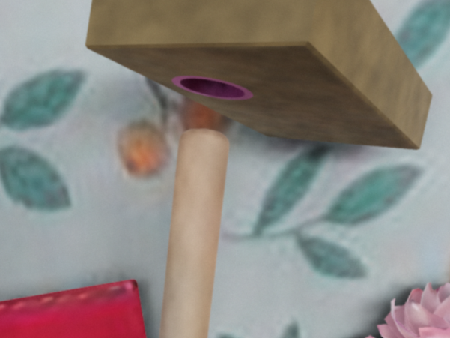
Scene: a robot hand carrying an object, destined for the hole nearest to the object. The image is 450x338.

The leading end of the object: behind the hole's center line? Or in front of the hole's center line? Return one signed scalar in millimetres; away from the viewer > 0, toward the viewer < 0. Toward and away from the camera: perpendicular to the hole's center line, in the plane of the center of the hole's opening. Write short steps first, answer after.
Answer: Leading end at [205, 128], hole at [212, 88]
Gap along the axis ≈ 10.9 mm
Pushed straight in, it lands at [212, 91]
Its miss has a component of 3.0 px away from the viewer
Scale that way ≈ 0.75 px/mm
Offset = 3.0 / 0.75 = 4.0 mm
So: +4.0
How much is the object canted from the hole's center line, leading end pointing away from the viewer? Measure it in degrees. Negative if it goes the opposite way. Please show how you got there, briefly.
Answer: If it were straight, the object would be seen about 82° from end-on
It's seen about 82° from end-on
Its rear end leans 82 - 82 = 0°
So: 0
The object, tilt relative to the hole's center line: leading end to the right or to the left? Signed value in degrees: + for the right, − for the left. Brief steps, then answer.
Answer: Leading end at [205, 128]
50 mm back along its center line: [188, 291]
If it were straight, that would be at [176, 289]
The difference has a component of 12.2 px to the right
At about 3.19 px/mm, that's 12.2 / 3.19 = 3.8 mm
Its rear end leans asin(3.8 / 50) = 4° that way, so its leading end points to the left
So: -4
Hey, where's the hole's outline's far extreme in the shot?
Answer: [211, 95]
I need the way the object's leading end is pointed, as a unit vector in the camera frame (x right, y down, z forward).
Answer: [0.11, -0.98, -0.14]
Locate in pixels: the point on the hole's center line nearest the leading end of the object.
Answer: [205, 126]
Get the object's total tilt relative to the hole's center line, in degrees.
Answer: 4°
